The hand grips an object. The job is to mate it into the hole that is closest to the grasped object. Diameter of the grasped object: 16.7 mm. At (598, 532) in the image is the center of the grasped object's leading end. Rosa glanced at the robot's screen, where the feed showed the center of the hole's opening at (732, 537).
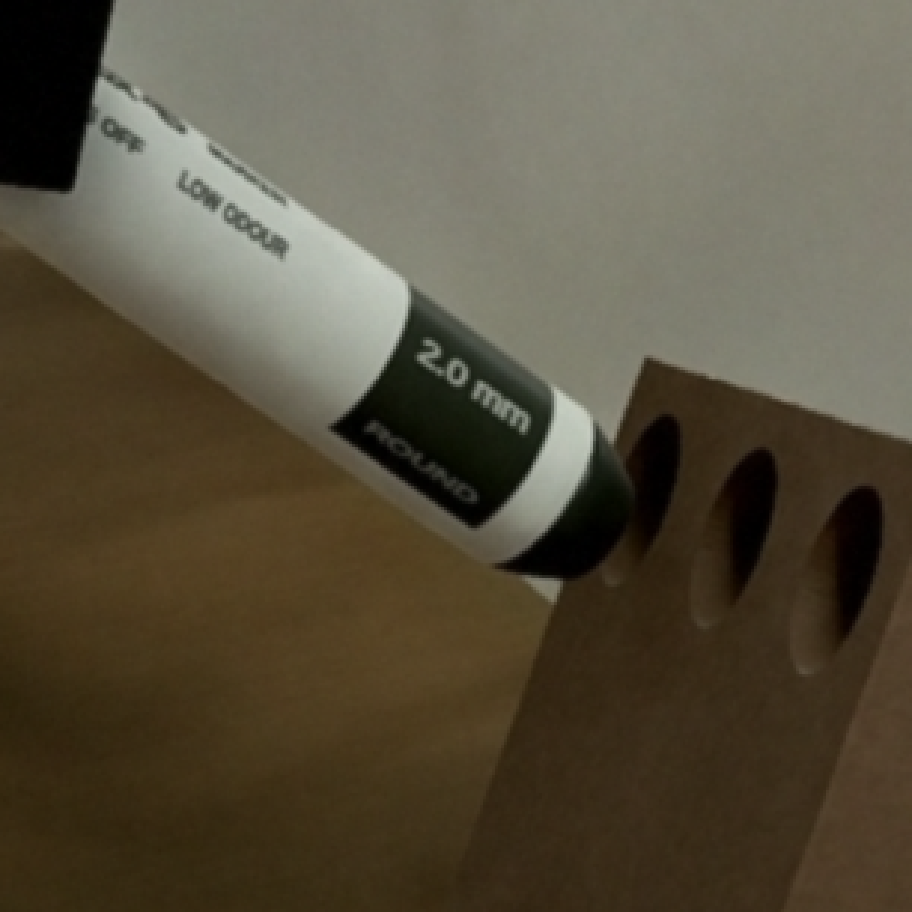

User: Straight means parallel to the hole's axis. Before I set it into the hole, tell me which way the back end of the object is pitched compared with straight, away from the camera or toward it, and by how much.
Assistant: Toward the camera by 8°
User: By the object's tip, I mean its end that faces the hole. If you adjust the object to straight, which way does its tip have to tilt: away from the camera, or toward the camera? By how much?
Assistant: Toward the camera, 8 degrees
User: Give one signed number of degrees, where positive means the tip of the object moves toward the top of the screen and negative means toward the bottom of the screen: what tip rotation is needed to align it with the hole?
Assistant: 14
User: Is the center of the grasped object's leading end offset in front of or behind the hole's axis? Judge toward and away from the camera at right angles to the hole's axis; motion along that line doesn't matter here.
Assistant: in front
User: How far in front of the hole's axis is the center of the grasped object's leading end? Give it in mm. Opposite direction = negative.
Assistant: 7.2
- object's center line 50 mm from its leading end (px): (169, 231)
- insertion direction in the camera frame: [0.89, 0.31, 0.32]
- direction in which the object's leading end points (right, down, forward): [0.74, 0.51, 0.45]
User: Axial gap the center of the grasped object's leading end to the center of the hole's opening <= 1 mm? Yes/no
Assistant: no
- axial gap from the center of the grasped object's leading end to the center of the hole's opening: 14.8 mm
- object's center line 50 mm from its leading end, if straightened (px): (85, 349)
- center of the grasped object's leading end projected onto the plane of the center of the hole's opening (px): (744, 584)
